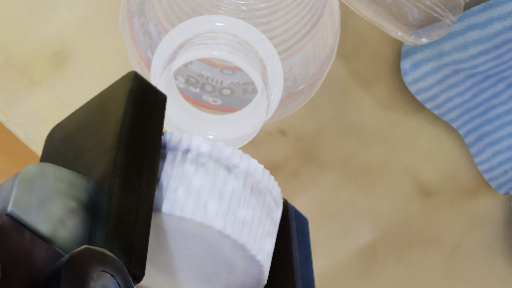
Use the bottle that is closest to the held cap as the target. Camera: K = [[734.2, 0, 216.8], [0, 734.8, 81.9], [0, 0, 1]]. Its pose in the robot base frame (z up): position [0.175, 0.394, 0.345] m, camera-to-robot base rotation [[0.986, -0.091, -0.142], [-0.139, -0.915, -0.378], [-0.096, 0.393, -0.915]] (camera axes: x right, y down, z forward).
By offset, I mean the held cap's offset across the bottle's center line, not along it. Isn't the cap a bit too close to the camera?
Yes
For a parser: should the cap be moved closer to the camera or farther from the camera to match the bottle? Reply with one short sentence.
It should be moved farther from the camera.
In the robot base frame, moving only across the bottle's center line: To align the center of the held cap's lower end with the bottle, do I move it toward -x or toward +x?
-x
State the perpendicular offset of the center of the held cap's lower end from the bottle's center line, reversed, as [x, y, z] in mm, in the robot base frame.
[-2.0, -2.9, 0.0]
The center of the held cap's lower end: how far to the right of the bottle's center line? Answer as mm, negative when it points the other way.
0.8
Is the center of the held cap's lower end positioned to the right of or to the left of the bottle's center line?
right
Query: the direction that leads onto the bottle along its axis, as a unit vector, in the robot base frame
[0.00, 0.00, -1.00]
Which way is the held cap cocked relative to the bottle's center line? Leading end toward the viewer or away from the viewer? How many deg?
toward, 26 degrees
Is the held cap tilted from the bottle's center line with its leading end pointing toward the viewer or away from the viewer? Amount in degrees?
toward, 26 degrees
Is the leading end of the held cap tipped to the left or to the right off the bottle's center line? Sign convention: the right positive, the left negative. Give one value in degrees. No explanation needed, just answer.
2
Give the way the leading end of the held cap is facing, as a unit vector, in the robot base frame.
[0.18, 0.40, -0.90]
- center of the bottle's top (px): (210, 104)
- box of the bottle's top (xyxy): [155, 51, 266, 153]
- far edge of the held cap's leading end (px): (186, 228)
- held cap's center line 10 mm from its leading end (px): (181, 237)
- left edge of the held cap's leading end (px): (109, 162)
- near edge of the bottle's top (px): (223, 52)
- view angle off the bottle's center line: 26 degrees
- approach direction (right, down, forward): [0.10, -0.39, 0.91]
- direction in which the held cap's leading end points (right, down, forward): [0.21, -0.73, 0.65]
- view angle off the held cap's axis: 58 degrees
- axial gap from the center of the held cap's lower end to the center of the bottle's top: 39.8 mm
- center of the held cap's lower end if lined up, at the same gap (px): (186, 201)
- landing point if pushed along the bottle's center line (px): (217, 91)
